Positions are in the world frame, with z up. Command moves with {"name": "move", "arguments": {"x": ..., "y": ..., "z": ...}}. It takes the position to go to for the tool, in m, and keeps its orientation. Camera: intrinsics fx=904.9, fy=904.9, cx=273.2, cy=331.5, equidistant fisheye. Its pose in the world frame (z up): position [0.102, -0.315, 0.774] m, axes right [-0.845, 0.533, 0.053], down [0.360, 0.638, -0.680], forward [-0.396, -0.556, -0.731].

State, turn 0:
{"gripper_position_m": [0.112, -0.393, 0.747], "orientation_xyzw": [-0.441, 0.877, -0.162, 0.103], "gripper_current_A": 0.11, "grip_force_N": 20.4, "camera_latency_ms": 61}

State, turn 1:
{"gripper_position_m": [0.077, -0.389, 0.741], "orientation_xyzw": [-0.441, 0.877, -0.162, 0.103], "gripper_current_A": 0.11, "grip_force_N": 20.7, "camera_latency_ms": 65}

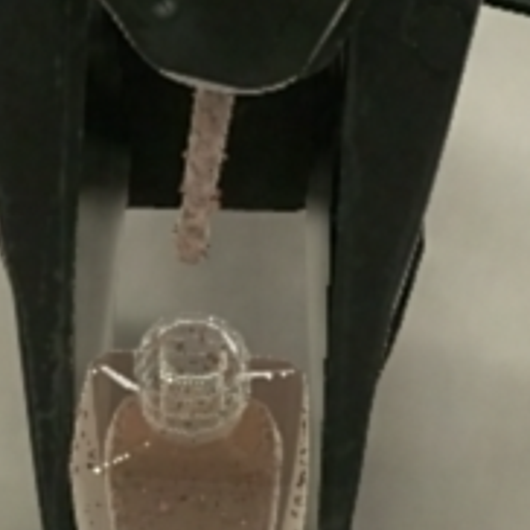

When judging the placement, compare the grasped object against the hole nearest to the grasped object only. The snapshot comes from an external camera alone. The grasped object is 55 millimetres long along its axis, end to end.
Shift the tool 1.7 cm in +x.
{"name": "move", "arguments": {"x": 0.094, "y": -0.389, "z": 0.741}}
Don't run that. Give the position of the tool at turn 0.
[0.112, -0.393, 0.747]
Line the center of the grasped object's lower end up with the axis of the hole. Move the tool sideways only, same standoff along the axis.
{"name": "move", "arguments": {"x": 0.083, "y": -0.378, "z": 0.741}}
